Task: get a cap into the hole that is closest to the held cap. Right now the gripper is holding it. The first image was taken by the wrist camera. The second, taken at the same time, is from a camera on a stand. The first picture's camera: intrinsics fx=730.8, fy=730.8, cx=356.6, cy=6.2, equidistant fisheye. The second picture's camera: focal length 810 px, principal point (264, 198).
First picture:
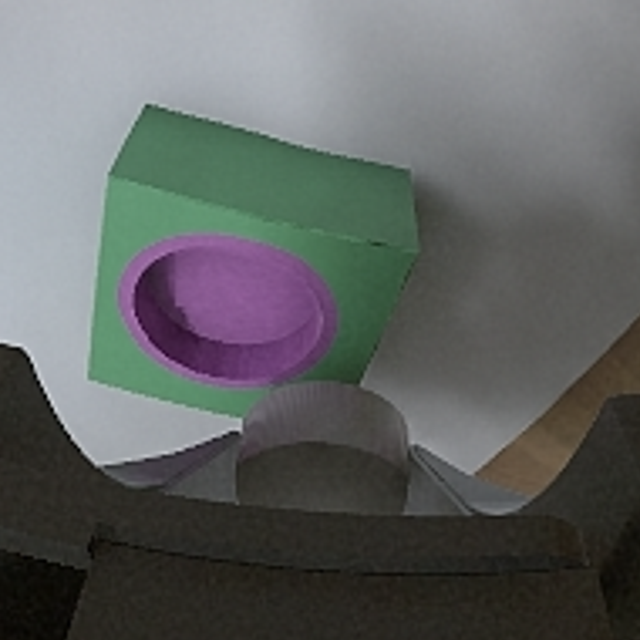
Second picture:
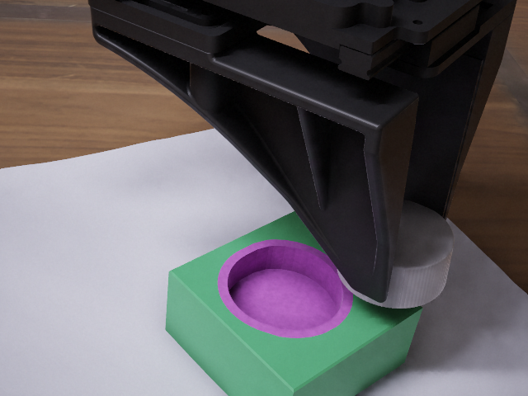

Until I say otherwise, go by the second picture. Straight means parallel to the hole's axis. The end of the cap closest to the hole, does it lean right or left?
It leans right.

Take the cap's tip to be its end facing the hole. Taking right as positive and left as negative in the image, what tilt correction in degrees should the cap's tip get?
-5°

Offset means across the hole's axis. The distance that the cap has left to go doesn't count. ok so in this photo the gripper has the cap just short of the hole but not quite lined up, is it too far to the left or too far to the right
too far to the right

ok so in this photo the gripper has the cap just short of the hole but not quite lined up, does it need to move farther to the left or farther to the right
farther to the left

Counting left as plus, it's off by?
-34 mm

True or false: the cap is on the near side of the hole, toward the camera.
False

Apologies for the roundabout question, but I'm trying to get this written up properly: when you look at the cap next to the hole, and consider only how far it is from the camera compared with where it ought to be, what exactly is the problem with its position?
It's too far from the camera

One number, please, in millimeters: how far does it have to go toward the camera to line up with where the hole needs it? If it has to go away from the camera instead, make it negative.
+10 mm
